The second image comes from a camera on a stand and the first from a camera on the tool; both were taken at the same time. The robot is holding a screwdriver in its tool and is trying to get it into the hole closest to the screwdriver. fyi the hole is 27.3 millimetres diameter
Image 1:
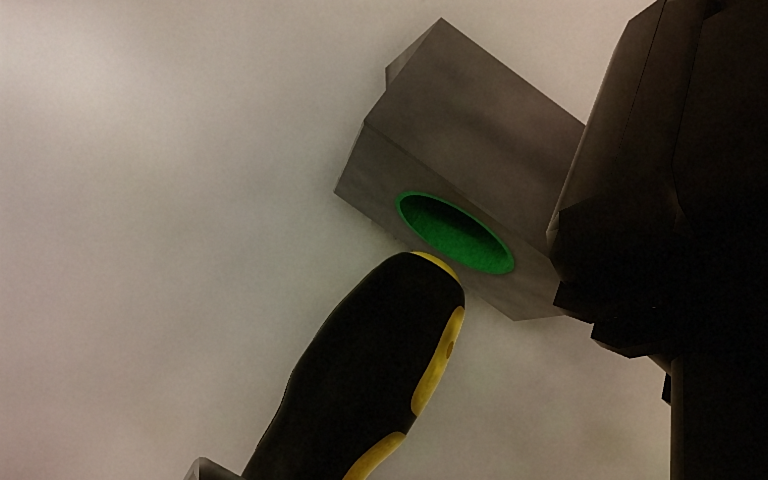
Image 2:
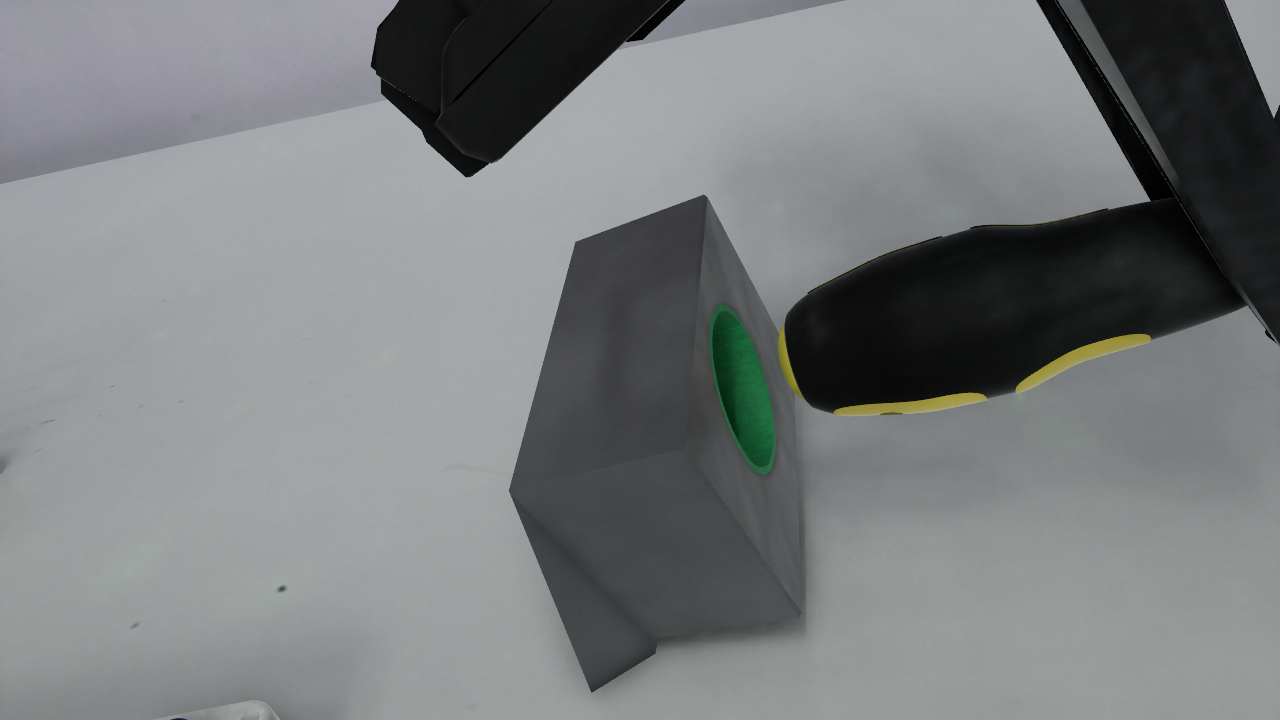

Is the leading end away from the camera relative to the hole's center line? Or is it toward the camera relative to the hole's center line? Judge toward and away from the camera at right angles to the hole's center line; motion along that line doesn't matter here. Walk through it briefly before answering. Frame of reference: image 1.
Image 1: leading end at [439, 262], hole at [452, 234]
Image 2: leading end at [782, 364], hole at [744, 388]
Let g be the gap along the axis, d the offset away from image 1's camera, and s the offset to the right in image 1
s ≈ 0.9 mm
In image 1 it looks 6.5 mm out along the axis: 0.94 g + 0.35 d = 6.5
In image 2 it looks -2.2 mm across the axis (down is positive): 0.59 d - 0.81 s = -2.2
Solving: g = 7.8 mm, d = -2.5 mm
=> Toward
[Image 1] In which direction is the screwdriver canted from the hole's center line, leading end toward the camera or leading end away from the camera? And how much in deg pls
Toward, 1°
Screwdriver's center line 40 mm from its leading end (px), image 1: [331, 427]
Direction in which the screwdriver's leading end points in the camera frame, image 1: [0.55, -0.79, 0.27]
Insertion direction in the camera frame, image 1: [0.54, -0.79, 0.28]
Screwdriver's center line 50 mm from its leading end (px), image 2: [1114, 279]
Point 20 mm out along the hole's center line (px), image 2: [859, 358]
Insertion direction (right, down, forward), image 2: [-0.88, 0.26, 0.39]
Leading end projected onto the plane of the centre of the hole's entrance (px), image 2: [738, 376]
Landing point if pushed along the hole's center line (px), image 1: [457, 233]
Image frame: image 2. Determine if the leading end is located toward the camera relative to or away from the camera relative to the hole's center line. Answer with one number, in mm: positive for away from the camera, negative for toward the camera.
-1.5
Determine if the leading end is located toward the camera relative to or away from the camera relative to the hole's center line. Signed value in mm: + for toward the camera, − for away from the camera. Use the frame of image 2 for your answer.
1.5
